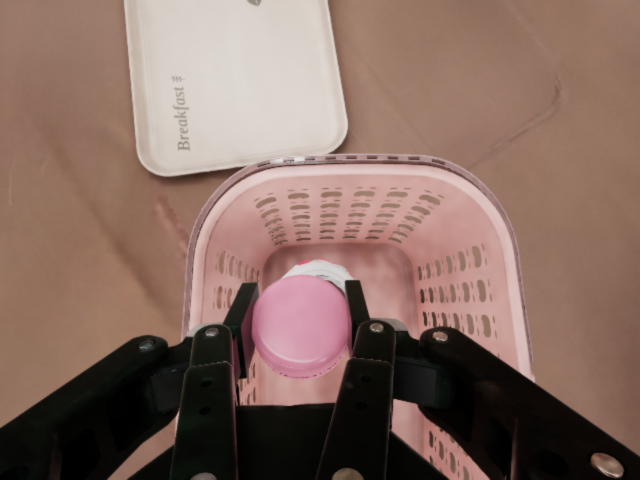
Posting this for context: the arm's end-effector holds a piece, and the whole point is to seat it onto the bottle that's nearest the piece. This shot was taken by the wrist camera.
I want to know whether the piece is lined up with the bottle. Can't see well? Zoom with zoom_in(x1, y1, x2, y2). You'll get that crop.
zoom_in(210, 240, 380, 410)
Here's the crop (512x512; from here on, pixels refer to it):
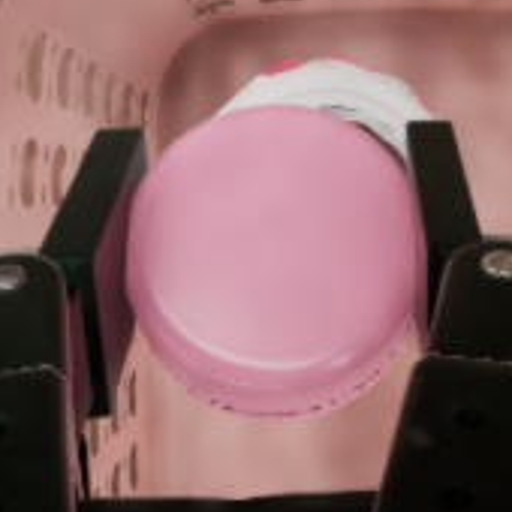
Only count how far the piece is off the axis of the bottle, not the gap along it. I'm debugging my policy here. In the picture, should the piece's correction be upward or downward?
Upward
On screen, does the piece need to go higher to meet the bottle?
Yes
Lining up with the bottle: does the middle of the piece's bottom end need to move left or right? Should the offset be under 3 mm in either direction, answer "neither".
Right
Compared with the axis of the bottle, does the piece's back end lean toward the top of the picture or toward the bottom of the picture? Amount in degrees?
Up, 25 deg
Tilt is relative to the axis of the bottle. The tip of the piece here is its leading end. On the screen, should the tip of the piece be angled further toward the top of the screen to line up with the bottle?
Yes
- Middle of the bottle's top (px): [327, 212]
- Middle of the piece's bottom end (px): [278, 274]
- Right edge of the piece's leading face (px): [420, 273]
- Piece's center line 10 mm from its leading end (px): [274, 250]
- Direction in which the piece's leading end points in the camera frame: [0.02, 0.54, 0.84]
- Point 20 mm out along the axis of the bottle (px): [327, 220]
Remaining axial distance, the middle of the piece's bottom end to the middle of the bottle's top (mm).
Can't tell exactly from nearly end-on: probably 16 to 35 mm. A look from the side would help.
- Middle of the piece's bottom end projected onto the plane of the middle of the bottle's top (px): [283, 262]
